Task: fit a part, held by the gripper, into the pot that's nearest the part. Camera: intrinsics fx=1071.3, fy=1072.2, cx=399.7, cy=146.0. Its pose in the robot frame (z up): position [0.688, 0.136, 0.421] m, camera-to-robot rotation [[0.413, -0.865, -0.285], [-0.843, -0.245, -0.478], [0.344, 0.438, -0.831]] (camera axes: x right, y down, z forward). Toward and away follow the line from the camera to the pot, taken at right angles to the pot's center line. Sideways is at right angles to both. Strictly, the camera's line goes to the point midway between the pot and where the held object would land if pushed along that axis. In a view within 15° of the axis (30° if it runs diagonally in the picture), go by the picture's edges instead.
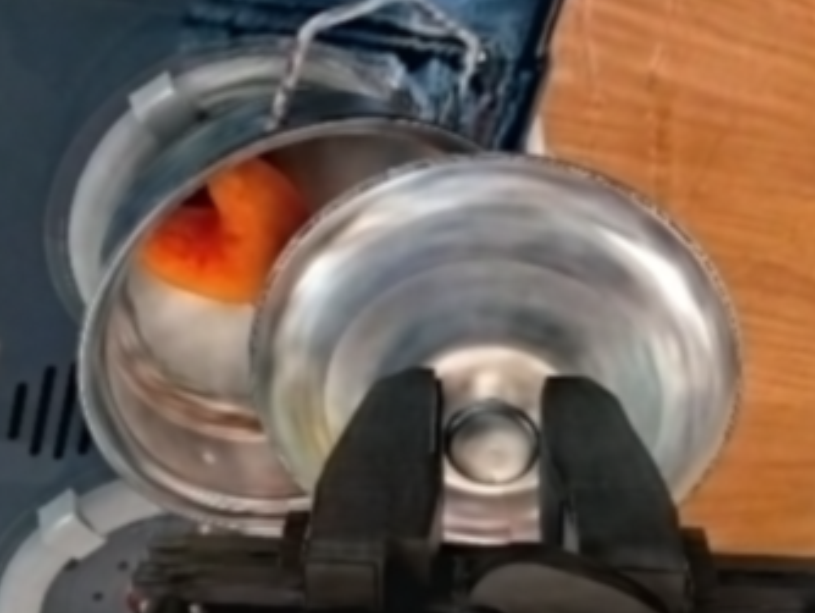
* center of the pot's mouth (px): (333, 340)
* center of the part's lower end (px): (492, 373)
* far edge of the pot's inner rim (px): (421, 477)
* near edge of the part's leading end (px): (402, 162)
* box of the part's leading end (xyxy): [253, 148, 742, 564]
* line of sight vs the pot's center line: 41°
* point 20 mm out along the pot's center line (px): (364, 402)
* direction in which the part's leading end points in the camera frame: [0.08, -0.37, 0.92]
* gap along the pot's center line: 2.12 cm
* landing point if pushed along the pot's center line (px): (450, 312)
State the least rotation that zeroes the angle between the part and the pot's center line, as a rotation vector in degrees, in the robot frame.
[25, 5, 0]
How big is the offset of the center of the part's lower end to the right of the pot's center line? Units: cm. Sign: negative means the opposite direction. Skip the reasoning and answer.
2.38
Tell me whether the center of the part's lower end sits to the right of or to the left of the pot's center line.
right
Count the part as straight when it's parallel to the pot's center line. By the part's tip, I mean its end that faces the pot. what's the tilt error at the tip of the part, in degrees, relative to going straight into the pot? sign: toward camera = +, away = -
-16°
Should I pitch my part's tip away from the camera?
No.
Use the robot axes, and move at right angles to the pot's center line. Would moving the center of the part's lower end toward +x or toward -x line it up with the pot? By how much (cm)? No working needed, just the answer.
1.18 cm -x
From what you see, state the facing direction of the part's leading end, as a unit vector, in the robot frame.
[0.09, -0.42, -0.90]
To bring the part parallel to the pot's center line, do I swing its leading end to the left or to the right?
left
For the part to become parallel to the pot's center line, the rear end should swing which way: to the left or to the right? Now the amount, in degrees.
20° right
